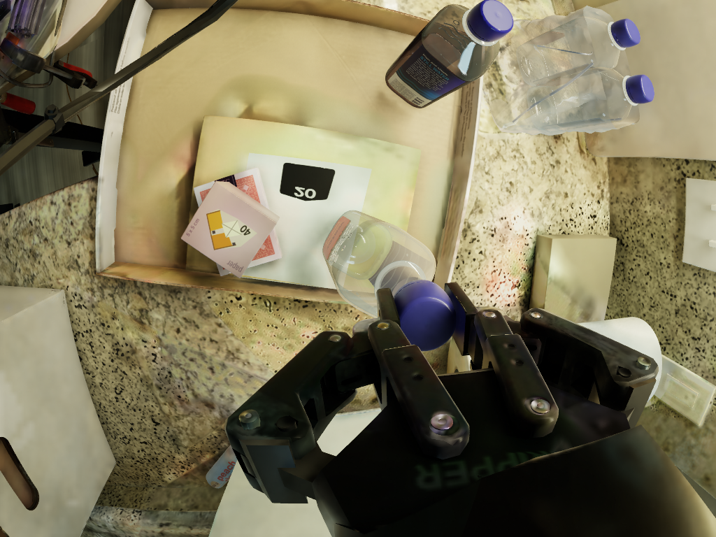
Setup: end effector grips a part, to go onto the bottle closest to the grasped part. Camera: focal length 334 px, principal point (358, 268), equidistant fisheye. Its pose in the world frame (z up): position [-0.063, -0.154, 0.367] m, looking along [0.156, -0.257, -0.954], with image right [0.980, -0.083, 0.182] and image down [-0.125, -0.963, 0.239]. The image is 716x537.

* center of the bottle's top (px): (411, 297)
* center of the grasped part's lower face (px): (418, 305)
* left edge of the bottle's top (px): (391, 298)
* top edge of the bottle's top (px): (412, 276)
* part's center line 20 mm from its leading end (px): (426, 324)
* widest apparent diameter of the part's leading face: 57 px
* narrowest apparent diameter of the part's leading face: 50 px
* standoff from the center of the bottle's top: 16.3 mm
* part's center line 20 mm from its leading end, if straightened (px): (433, 320)
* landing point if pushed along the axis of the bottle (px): (408, 295)
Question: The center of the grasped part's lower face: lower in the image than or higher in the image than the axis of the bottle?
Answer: higher
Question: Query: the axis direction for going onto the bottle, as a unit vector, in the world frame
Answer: [0.00, 0.00, -1.00]
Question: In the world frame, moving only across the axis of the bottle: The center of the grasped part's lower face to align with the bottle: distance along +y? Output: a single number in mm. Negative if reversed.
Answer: -1.1
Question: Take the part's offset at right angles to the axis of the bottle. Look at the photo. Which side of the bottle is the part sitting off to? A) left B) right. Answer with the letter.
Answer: A
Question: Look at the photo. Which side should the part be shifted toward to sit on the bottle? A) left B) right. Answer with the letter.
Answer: B
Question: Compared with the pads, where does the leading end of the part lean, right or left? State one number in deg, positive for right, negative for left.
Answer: 0
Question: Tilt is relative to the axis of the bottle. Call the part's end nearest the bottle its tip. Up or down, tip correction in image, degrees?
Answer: Down 5°
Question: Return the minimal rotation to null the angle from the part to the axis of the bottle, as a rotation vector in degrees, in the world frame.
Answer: [-4, 10, 0]
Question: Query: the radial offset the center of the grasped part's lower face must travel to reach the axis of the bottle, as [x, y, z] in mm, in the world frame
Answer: [1.5, -1.1, 0.0]
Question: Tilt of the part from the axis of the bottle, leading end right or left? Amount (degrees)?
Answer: right, 10°
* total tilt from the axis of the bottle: 11°
